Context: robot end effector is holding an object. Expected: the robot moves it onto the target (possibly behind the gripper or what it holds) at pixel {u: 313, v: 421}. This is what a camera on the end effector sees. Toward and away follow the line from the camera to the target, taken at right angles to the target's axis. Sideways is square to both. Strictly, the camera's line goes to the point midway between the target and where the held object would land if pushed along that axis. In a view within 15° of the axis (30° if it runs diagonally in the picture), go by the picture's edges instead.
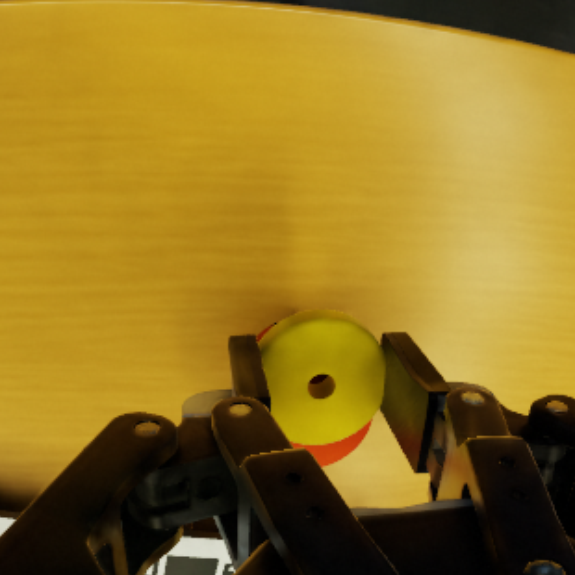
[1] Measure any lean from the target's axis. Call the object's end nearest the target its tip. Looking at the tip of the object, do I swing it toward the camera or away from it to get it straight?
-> Toward
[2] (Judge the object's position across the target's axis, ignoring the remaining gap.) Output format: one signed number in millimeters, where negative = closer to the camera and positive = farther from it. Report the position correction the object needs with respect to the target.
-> 18.1
